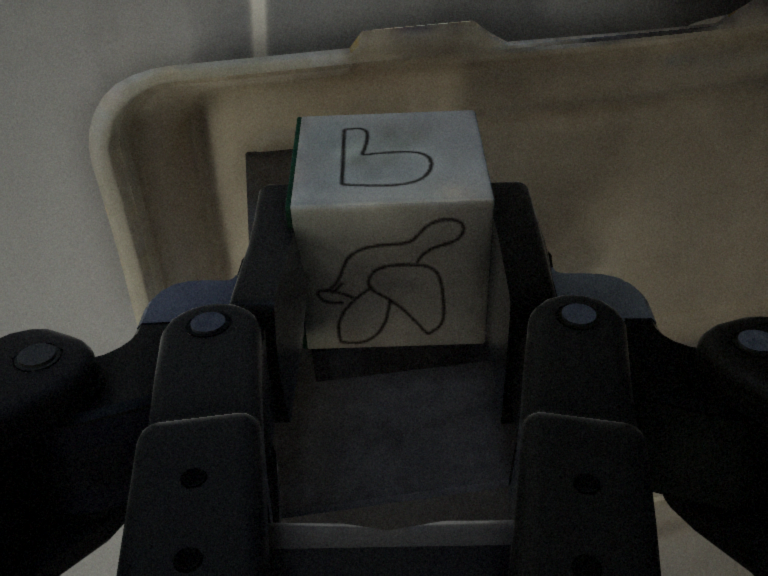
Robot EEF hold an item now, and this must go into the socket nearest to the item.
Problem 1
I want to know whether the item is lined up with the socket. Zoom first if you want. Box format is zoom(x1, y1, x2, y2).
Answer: zoom(210, 20, 640, 450)
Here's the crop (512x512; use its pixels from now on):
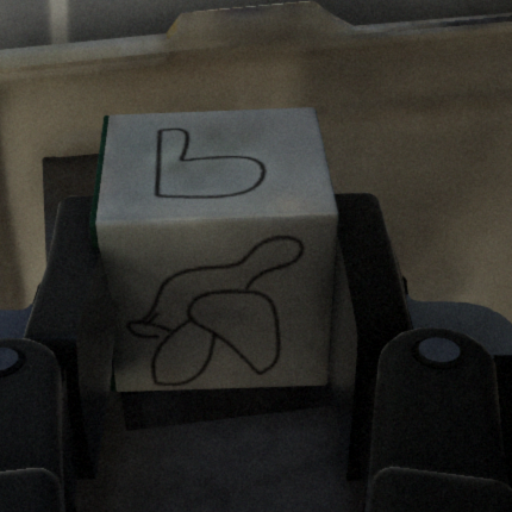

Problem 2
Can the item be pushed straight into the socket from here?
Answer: Not yet. Swing the item's tail end 4° away from the camera, pivoting on its leading end. Turn it 9° counterclockwise, as seen from its tail end. Then guide it straight in.

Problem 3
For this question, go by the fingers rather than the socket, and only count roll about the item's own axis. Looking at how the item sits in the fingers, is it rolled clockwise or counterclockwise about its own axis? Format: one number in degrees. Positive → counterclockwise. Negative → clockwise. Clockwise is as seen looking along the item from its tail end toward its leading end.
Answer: 1

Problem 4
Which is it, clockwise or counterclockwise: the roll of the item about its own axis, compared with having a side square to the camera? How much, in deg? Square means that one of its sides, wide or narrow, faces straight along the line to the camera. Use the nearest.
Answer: Clockwise, 1°

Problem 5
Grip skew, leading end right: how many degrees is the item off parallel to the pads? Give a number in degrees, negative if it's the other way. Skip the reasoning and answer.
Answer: 1

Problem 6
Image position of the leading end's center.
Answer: (217, 326)

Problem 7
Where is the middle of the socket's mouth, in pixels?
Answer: (218, 356)

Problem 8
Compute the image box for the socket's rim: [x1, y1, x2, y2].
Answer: [108, 294, 343, 431]

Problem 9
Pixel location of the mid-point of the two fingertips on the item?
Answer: (219, 249)

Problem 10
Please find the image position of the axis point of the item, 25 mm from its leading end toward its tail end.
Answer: (211, 188)

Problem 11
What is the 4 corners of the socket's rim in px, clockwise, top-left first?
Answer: (108, 315), (297, 294), (343, 404), (123, 431)

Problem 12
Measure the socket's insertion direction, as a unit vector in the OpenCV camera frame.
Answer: [0.03, 0.82, 0.57]

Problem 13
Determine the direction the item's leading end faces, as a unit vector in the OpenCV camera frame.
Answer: [0.04, 0.77, 0.63]

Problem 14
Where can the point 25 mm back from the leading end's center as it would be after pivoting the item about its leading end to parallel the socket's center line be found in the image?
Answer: (213, 181)

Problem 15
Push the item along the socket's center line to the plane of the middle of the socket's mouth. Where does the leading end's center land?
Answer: (217, 358)
